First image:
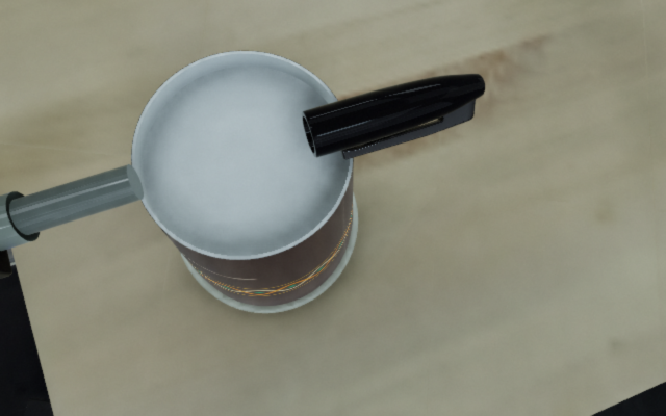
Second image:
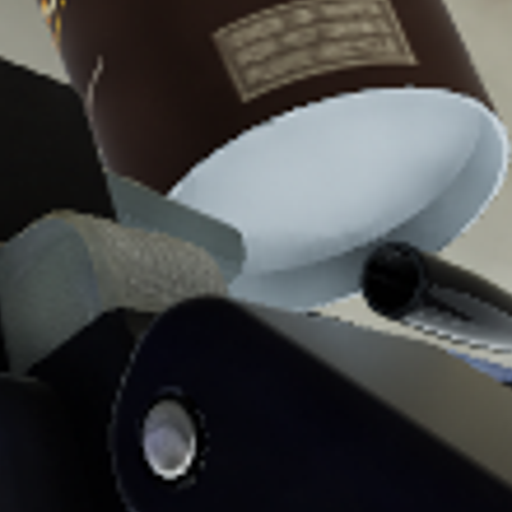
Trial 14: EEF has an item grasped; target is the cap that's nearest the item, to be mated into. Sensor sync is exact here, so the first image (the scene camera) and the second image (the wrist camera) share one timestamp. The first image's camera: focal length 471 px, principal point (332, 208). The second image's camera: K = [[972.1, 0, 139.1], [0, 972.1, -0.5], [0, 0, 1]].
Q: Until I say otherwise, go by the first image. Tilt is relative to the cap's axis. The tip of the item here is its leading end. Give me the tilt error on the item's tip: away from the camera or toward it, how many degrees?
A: Toward the camera, 2.6°

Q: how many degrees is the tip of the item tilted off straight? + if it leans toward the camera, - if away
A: +2.6°

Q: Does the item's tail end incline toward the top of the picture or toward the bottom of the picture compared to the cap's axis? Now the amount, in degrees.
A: 0.8° down

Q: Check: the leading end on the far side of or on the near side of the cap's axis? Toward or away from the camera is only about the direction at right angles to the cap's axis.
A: near side

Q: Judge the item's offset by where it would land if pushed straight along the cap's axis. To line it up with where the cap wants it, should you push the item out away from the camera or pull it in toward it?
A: Push out

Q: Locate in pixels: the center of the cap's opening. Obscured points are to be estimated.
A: (308, 135)

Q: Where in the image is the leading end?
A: (135, 182)

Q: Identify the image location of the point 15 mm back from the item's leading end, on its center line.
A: (73, 201)

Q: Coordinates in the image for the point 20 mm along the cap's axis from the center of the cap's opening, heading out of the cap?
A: (236, 156)

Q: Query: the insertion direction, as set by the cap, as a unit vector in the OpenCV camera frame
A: [0.94, -0.30, 0.13]

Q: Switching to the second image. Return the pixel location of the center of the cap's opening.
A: (391, 278)

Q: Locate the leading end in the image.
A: (220, 256)

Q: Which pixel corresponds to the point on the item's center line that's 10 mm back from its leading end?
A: (168, 235)

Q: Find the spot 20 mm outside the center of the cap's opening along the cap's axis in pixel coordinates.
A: (319, 250)

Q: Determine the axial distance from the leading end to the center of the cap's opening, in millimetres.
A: 44.5

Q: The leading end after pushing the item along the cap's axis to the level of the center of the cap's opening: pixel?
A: (402, 320)

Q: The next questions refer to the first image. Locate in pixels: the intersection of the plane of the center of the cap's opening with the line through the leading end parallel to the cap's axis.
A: (310, 130)
